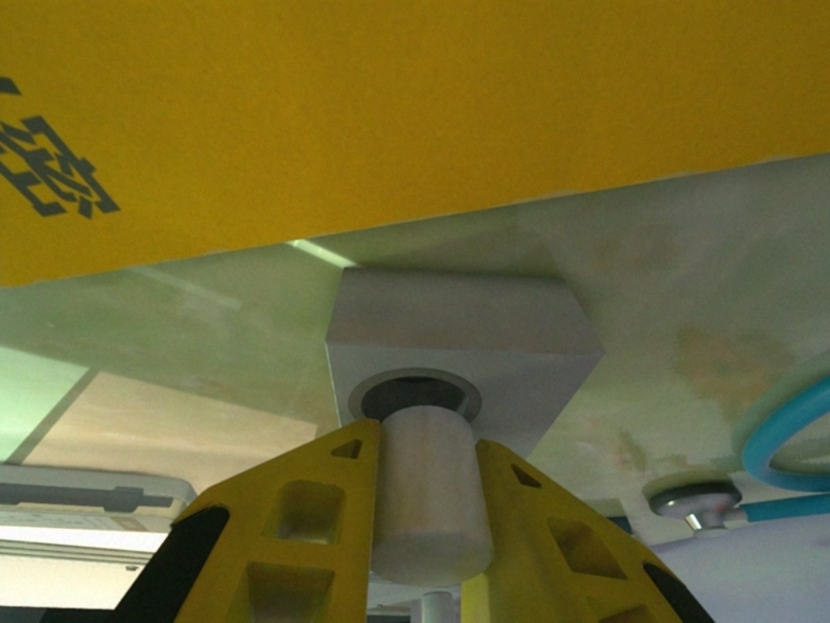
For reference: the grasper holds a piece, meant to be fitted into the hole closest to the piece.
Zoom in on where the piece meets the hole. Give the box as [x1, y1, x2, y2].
[270, 330, 560, 620]
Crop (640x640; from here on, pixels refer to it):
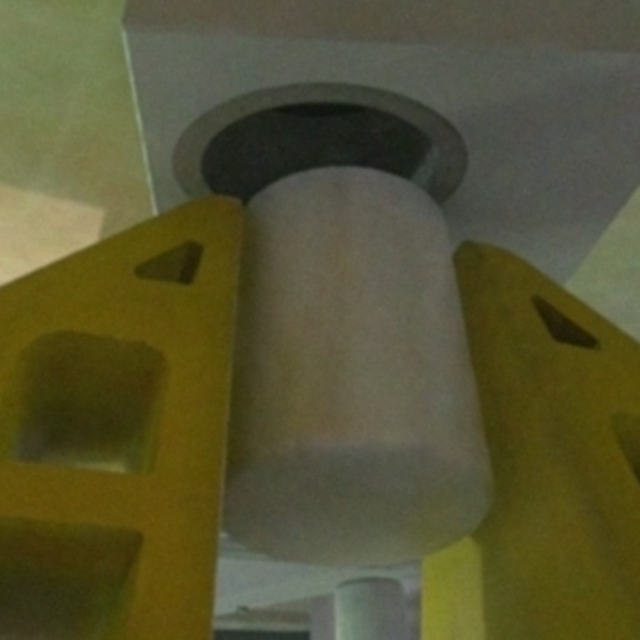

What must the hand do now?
Tilt the piece's rear end 11° away from the camera, pivoting on its leading end. Move the piece 2.1 mm left and 9.4 mm toward the camera. Then guide it straight in.

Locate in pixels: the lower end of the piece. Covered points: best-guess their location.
(340, 240)

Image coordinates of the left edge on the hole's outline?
(201, 174)

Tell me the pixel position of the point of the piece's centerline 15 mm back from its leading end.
(345, 376)

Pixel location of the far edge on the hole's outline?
(322, 227)

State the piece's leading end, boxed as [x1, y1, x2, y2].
[234, 167, 446, 301]

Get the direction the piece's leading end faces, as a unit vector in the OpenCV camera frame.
[-0.01, -0.53, 0.85]

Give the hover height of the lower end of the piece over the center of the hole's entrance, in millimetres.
3.1

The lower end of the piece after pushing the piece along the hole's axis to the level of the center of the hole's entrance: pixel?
(339, 213)

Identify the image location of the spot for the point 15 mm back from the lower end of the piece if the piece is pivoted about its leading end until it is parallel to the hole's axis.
(345, 389)
